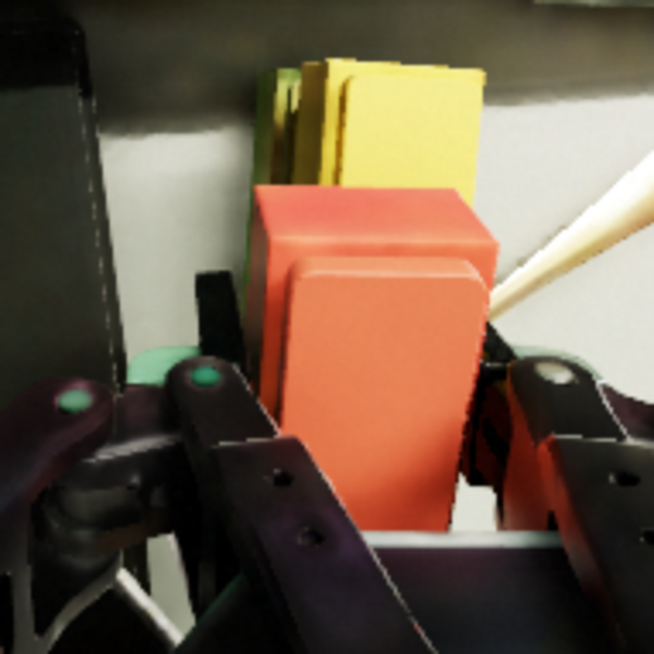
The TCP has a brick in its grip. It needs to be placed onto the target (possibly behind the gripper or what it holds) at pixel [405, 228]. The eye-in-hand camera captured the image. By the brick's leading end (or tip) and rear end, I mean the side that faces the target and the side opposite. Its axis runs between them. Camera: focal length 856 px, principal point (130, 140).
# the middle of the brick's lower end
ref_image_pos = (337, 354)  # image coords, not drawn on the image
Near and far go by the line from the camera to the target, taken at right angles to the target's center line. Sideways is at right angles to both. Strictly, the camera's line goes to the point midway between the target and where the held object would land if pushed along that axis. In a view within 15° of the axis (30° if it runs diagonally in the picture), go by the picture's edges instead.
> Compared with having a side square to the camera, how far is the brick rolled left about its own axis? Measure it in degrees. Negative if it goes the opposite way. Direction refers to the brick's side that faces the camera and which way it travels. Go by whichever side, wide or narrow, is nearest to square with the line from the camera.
-20
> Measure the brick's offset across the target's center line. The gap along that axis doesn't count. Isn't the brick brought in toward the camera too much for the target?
Yes
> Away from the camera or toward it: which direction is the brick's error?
Toward the camera.
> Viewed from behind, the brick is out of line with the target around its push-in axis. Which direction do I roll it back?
Clockwise
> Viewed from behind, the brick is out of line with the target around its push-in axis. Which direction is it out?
Counterclockwise
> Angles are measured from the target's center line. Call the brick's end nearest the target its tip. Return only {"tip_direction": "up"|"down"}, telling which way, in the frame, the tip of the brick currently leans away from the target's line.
{"tip_direction": "up"}
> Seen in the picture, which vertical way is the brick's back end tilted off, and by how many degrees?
Down, 19°
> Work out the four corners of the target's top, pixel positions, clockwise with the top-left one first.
(347, 70), (485, 80), (460, 381), (324, 376)
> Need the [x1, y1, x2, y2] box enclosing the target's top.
[324, 70, 485, 381]
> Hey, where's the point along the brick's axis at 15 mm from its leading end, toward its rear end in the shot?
(355, 411)
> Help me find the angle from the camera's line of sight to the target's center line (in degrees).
24
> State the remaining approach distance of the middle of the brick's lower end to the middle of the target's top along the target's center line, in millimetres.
16.8 mm
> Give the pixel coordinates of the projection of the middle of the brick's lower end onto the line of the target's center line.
(444, 242)
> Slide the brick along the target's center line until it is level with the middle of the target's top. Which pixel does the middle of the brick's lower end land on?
(308, 329)
